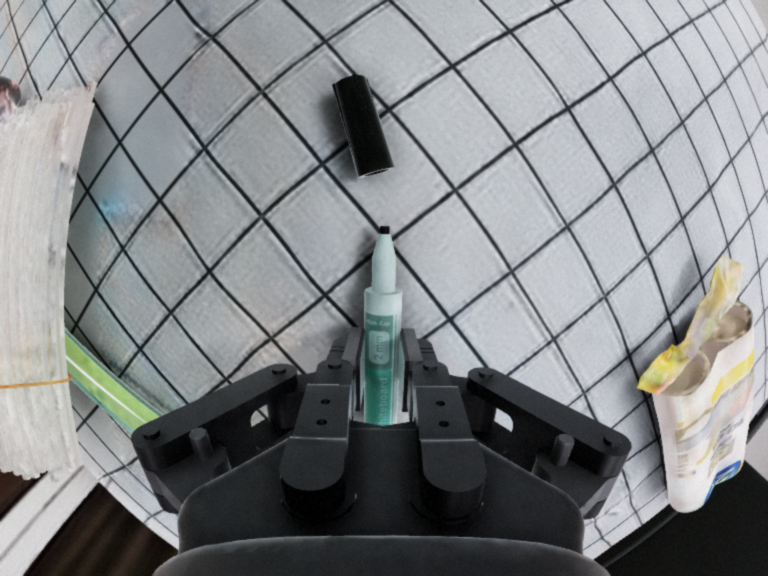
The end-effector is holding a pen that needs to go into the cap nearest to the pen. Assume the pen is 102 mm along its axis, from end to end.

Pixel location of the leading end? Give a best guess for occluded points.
[384, 226]

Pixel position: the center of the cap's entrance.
[376, 172]

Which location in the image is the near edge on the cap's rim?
[376, 171]

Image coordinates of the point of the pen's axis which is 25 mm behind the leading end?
[383, 285]

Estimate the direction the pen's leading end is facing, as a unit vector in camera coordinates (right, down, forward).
[0.02, -0.97, -0.23]

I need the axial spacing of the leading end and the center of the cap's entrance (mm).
22.3

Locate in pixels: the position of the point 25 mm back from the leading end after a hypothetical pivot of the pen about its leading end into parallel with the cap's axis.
[400, 282]

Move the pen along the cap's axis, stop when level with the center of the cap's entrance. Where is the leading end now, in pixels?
[370, 174]

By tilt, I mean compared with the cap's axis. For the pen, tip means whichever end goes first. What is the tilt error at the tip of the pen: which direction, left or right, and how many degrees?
Right, 17°

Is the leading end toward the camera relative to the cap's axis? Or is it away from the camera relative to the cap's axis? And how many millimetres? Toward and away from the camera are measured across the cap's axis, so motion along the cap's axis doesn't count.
Unclear from this view: probably between 14.0 mm toward and 6.0 mm away. A closer look or another angle would help.
